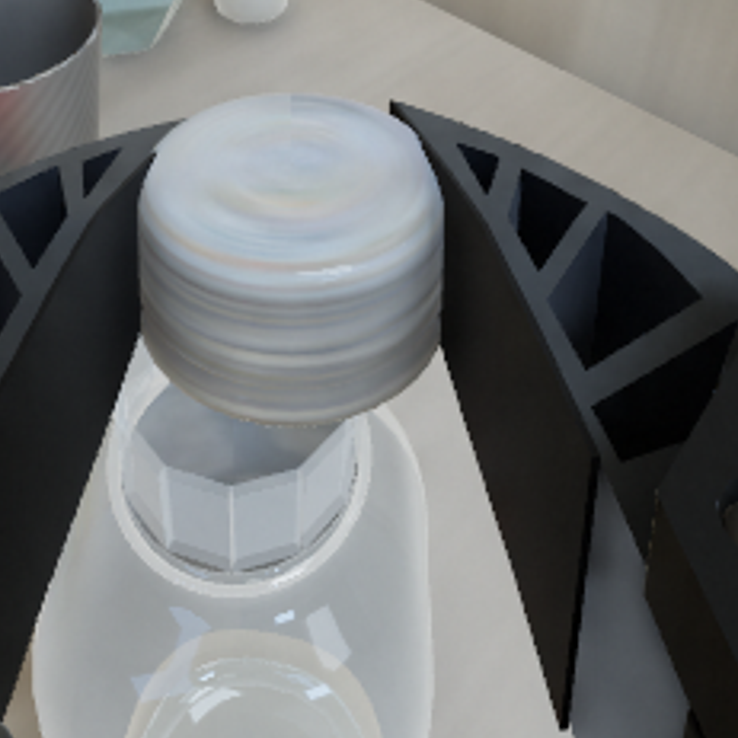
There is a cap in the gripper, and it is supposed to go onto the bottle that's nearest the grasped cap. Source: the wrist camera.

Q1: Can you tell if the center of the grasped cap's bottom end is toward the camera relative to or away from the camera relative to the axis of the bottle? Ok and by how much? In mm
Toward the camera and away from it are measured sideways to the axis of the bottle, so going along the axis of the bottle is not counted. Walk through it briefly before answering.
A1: Lower end at (292, 294), bottle at (239, 360)
Gap along the axis ≈ 9.8 mm
Pushed straight on, it lands at (291, 341)
Its miss has a component of 17.9 px away from the camera
Scale that way ≈ 6.57 px/mm
Offset = 17.9 / 6.57 = 2.7 mm
Final answer: away, 2.7 mm
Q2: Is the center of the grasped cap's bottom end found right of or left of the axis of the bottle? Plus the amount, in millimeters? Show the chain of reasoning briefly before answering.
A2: Lower end at (292, 294), bottle at (239, 360)
Gap along the axis ≈ 9.8 mm
Pushed straight on, it lands at (291, 341)
Its miss has a component of 52.0 px right
Scale that way ≈ 7.19 px/mm
Offset = 52.0 / 7.19 = 7.2 mm
Final answer: right, 7.2 mm
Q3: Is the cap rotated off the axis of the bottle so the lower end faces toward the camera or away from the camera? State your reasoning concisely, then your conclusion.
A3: If it were straight, the cap would be seen about 38° from end-on
It's seen about 47° from end-on
Its top leans 47 - 38 = 9° away from the camera, so its lower end points toward the camera
Final answer: toward
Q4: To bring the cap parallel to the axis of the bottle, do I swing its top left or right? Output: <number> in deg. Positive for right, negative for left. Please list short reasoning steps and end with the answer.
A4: Lower end at (292, 294)
20 mm back along its center line: (291, 168)
If it were straight, that would be at (294, 184)
The difference has a component of 2.5 px left
At about 7.99 px/mm, that's 2.5 / 7.99 = 0.3 mm
Its top leans asin(0.3 / 20) = 1° that way, so its lower end points right
Final answer: 1
